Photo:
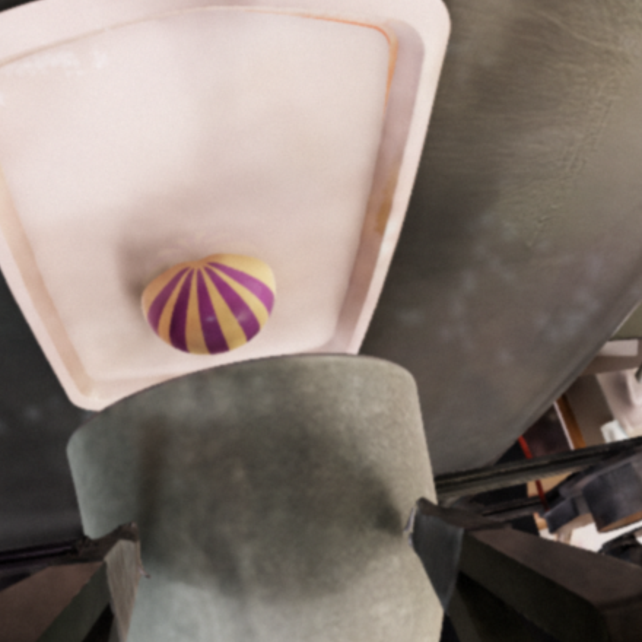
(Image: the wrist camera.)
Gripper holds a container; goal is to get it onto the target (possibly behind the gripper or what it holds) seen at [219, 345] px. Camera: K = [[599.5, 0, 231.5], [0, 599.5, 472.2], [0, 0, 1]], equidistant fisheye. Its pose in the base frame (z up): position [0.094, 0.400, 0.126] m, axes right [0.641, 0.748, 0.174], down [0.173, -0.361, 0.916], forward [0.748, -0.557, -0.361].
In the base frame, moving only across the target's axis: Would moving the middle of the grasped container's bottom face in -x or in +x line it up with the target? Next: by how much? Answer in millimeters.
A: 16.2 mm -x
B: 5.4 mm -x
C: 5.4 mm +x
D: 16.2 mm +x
C
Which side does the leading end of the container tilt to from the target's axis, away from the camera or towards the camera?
Towards
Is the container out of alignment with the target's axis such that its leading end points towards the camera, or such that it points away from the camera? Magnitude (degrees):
9° towards
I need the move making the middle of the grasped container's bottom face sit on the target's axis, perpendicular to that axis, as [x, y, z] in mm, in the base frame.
[5.4, -7.8, 0.0]
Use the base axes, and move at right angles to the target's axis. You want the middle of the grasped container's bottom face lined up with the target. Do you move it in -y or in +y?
-y
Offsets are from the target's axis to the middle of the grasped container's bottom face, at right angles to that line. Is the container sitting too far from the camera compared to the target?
No
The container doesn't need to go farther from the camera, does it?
Yes, it does.
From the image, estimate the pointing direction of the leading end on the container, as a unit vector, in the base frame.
[-0.13, 0.10, -0.99]
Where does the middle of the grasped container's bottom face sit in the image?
(244, 424)
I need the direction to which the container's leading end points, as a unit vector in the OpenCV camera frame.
[-0.18, -0.96, 0.21]
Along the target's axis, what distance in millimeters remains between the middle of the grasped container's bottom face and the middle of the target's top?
41.0 mm
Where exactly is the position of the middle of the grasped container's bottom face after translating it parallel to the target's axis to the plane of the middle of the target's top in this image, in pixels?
(225, 331)
